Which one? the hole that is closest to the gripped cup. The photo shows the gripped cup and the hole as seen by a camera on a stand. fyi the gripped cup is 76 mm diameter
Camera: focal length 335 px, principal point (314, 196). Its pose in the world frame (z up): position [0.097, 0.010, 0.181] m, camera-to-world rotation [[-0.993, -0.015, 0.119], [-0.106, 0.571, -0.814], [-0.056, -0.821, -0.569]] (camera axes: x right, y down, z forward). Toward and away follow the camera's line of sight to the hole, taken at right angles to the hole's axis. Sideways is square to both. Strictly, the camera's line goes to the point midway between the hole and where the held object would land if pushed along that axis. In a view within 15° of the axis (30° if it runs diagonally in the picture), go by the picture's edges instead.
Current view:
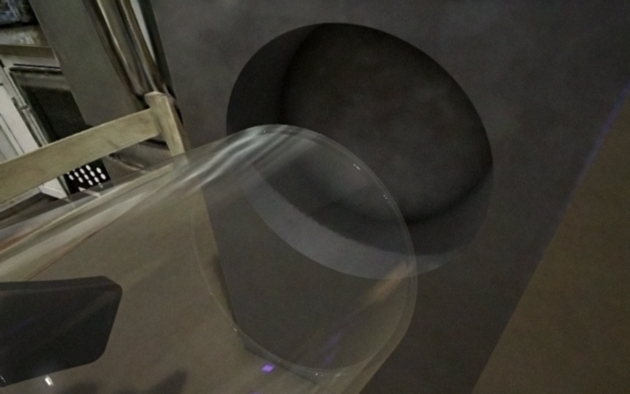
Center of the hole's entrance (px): (338, 176)
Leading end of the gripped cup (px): (284, 257)
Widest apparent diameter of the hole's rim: 287 px
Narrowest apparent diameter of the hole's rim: 234 px
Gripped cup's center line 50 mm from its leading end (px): (117, 376)
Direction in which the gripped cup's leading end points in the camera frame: [0.47, -0.24, 0.85]
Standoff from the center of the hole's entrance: 17.4 mm
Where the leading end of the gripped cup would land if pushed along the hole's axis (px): (311, 222)
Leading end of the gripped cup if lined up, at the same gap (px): (310, 210)
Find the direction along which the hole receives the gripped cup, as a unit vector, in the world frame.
[-0.35, -0.94, 0.00]
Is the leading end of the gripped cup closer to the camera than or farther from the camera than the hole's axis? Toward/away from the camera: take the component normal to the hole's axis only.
Farther
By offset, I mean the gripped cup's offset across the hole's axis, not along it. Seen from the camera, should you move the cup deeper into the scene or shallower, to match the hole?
Shallower
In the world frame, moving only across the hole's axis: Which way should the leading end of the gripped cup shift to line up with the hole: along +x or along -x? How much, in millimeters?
-x, 9.2 mm
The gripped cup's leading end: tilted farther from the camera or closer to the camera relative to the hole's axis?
Farther
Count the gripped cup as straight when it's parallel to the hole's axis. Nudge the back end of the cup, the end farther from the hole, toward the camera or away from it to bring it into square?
Away from it
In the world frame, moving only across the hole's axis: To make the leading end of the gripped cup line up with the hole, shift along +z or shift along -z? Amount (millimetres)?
+z, 20.0 mm
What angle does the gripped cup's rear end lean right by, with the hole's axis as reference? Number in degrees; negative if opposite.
-11.6
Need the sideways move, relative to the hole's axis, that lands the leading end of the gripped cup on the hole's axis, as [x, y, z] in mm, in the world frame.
[-9.2, 3.4, 20.0]
